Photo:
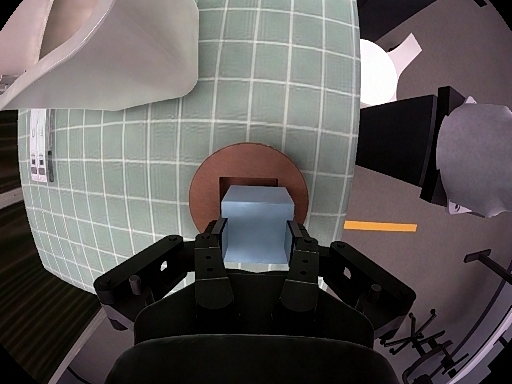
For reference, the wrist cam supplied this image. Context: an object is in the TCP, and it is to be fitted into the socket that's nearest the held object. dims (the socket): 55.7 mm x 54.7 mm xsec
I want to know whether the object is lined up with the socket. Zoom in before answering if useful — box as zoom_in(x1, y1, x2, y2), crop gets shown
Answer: zoom_in(190, 150, 350, 310)
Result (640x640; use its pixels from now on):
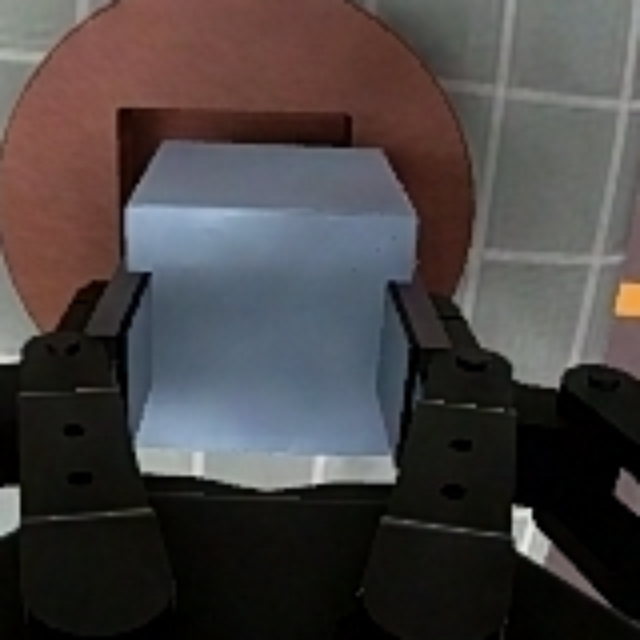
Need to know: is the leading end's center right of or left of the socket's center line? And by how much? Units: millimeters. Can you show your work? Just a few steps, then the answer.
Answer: Leading end at (268,246), socket at (232,220)
Gap along the axis ≈ 3.6 mm
Pushed straight in, it lands at (268,241)
Its miss has a component of 37.1 px right
Scale that way ≈ 4.1 px/mm
Offset = 37.1 / 4.1 = 9.0 mm
Answer: right, 9.0 mm
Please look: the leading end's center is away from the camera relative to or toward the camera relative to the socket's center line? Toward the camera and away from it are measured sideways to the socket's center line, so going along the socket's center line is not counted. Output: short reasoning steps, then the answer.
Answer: Leading end at (268,246), socket at (232,220)
Gap along the axis ≈ 3.6 mm
Pushed straight in, it lands at (268,241)
Its miss has a component of 18.3 px away from the camera
Scale that way ≈ 3.87 px/mm
Offset = 18.3 / 3.87 = 4.7 mm
Answer: away
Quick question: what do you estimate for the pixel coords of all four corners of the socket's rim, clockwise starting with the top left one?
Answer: (117,106), (353,113), (339,325), (121,318)
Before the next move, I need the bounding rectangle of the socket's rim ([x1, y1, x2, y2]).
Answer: [117, 106, 353, 325]
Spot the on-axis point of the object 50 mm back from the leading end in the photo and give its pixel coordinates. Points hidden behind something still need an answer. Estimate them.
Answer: (266,337)
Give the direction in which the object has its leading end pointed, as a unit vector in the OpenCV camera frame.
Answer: [0.01, -0.25, 0.97]
